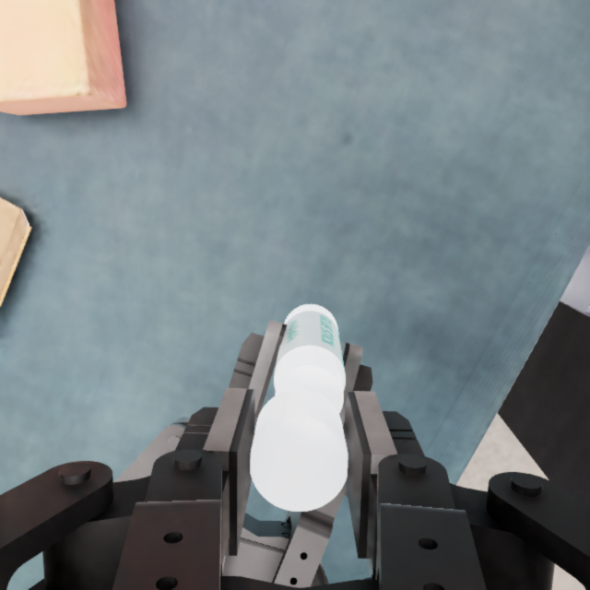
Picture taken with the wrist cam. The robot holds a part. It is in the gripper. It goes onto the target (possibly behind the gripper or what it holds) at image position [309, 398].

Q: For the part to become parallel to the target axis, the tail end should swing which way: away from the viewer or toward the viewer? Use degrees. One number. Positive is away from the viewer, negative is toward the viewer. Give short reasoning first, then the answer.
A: If it were straight, the part would be seen about 23° from end-on
It's seen about 19° from end-on
Its tail end leans 23 - 19 = 4° toward the viewer, so its leading end points away from the viewer
Answer: +4

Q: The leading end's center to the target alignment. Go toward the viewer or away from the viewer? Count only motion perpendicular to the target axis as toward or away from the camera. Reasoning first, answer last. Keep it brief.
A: Leading end at (299, 430), target at (309, 398)
Gap along the axis ≈ 14.7 mm
Pushed straight on, it lands at (300, 410)
Its miss has a component of 12.2 px away from the viewer
Scale that way ≈ 3.23 px/mm
Offset = 12.2 / 3.23 = 3.8 mm
Answer: Toward
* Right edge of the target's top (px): (344, 399)
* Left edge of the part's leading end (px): (255, 429)
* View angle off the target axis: 20 deg
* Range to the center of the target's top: 18.6 cm
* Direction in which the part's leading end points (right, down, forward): [0.01, -0.13, 0.99]
